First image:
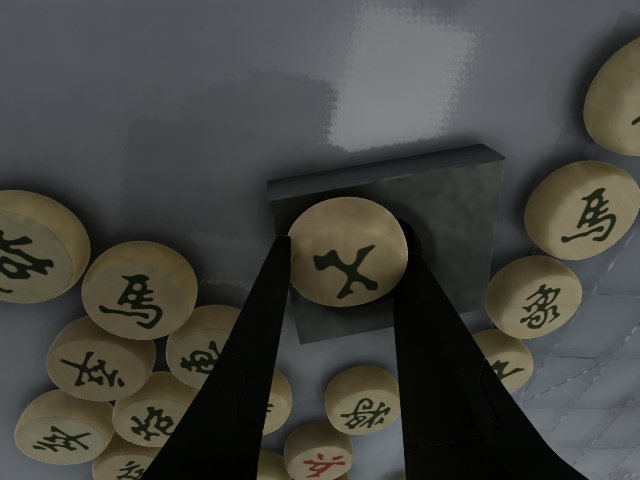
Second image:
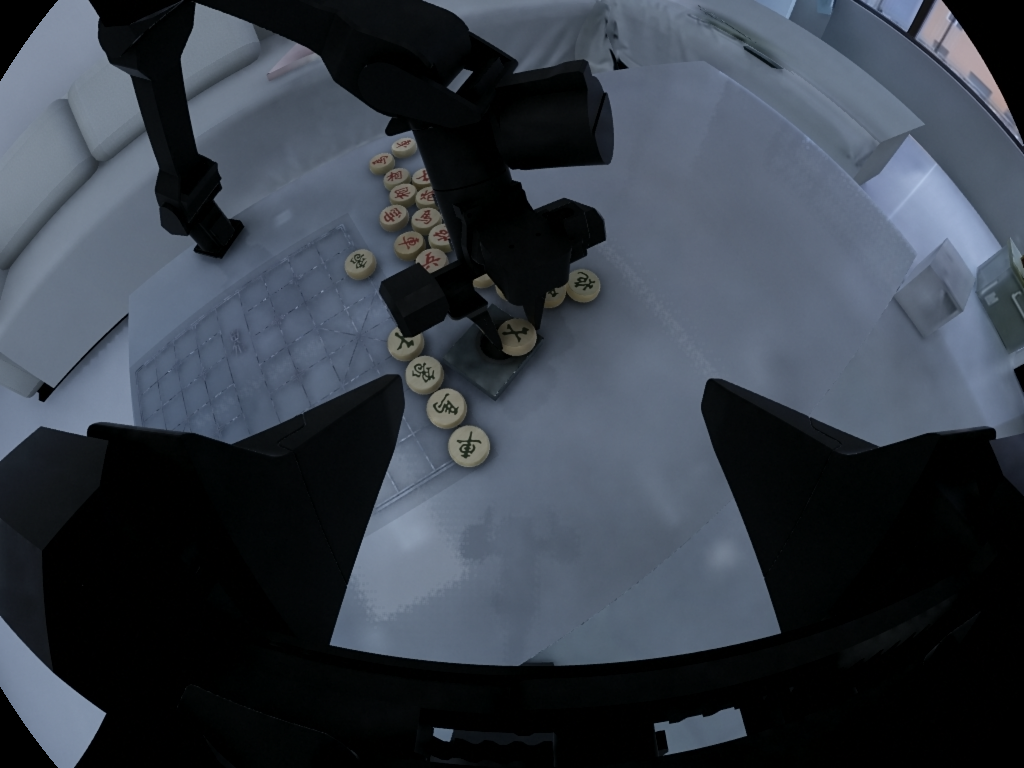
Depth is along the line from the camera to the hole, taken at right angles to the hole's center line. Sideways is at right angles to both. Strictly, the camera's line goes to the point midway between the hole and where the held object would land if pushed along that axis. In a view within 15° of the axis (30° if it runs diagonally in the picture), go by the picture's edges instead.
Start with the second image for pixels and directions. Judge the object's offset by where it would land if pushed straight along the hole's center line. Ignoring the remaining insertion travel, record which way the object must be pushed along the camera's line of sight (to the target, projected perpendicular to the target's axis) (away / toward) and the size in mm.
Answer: Away, 3 mm

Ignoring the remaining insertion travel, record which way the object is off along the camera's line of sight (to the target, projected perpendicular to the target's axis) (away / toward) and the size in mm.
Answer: Toward, 3 mm

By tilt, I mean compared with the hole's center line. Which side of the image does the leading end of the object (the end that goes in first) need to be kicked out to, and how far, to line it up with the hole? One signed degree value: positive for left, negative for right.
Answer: 6°

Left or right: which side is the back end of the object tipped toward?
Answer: Left

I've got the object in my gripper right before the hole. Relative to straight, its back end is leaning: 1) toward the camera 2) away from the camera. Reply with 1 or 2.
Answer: 2

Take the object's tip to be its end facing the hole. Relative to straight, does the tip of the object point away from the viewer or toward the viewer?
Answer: toward

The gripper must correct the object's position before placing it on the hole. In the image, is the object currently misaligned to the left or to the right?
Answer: To the right
